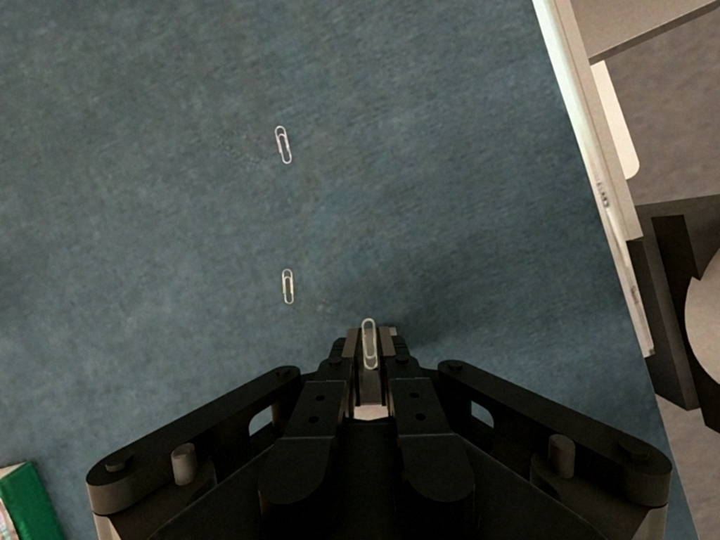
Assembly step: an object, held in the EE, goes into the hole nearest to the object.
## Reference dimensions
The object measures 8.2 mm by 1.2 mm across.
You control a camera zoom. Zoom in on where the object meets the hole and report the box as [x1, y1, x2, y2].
[320, 300, 420, 400]
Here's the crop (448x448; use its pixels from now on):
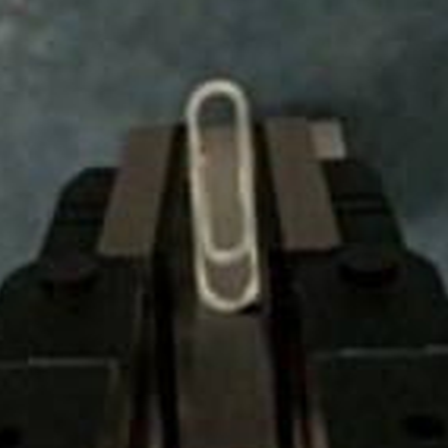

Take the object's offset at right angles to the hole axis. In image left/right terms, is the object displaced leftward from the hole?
Yes

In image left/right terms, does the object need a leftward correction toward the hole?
No

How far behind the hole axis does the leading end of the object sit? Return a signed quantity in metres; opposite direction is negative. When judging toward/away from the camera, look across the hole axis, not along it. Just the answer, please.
-0.002

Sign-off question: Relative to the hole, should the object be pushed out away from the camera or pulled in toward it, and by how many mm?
Out away from the camera, 2 mm

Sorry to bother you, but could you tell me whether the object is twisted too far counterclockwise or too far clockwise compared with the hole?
Counterclockwise

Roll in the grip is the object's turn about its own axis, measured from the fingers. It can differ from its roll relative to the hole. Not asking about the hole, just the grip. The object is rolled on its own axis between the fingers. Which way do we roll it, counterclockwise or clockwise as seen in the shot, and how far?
Clockwise, 16°

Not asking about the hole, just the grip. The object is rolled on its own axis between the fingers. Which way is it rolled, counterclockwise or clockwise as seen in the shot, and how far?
Counterclockwise, 16°

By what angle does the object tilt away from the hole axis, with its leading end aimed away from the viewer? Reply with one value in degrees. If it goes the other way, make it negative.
5

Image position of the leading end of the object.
[231, 308]

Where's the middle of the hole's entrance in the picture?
[281, 307]

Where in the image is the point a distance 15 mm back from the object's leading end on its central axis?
[225, 191]

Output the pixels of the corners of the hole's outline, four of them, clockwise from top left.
[240, 304], [322, 300], [323, 311], [239, 315]

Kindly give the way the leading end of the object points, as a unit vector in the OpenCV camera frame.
[0.05, 0.98, 0.17]

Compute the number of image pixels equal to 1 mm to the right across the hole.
8.2

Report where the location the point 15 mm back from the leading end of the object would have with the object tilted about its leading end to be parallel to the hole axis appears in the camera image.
[221, 187]

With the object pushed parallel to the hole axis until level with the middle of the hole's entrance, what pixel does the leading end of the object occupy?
[231, 319]

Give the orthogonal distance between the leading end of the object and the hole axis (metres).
0.007
